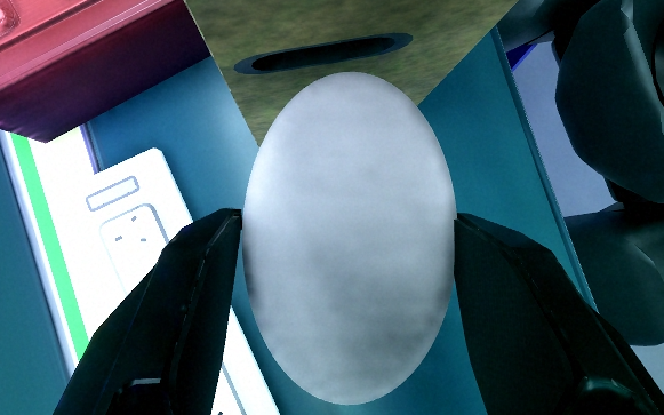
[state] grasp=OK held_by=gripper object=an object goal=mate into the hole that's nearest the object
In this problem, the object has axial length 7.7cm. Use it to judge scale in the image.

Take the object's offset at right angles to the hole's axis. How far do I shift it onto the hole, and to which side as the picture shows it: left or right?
6.4 mm to the left

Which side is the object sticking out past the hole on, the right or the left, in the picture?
right

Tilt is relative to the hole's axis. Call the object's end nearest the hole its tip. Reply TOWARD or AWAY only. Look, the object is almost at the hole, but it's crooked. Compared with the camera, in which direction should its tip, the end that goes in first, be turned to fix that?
TOWARD

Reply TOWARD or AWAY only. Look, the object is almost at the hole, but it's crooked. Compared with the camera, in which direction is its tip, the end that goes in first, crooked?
AWAY

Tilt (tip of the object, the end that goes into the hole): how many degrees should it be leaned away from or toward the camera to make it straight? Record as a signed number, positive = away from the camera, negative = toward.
-7°

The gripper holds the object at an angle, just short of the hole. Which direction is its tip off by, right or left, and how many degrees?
Right, 11 degrees

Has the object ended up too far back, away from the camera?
No

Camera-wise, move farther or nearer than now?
Farther
